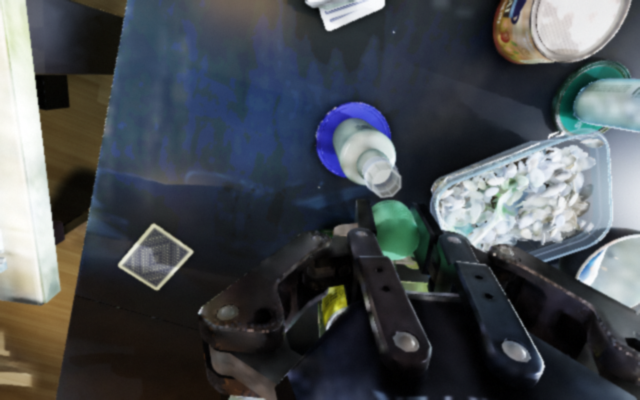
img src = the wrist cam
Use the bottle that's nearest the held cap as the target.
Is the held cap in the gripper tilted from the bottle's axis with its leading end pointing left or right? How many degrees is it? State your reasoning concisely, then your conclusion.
Leading end at (388, 220)
20 mm back along its center line: (394, 239)
If it were straight, that would be at (398, 238)
The difference has a component of 4.0 px left
At about 2.0 px/mm, that's 4.0 / 2.0 = 2.0 mm
Its rear end leans asin(2.0 / 20) = 6° that way, so its leading end points right
Final answer: Right, 6 degrees
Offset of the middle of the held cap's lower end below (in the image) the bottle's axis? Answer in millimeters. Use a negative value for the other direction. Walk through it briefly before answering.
Leading end at (388, 220), bottle at (386, 183)
Gap along the axis ≈ 36.1 mm
Pushed straight on, it lands at (374, 196)
Its miss has a component of 12.8 px down in the image
Scale that way ≈ 1.42 px/mm
Offset = 12.8 / 1.42 = 9.0 mm
Final answer: 9.0
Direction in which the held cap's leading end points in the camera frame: [0.06, -0.41, 0.91]
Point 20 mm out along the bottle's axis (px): (394, 194)
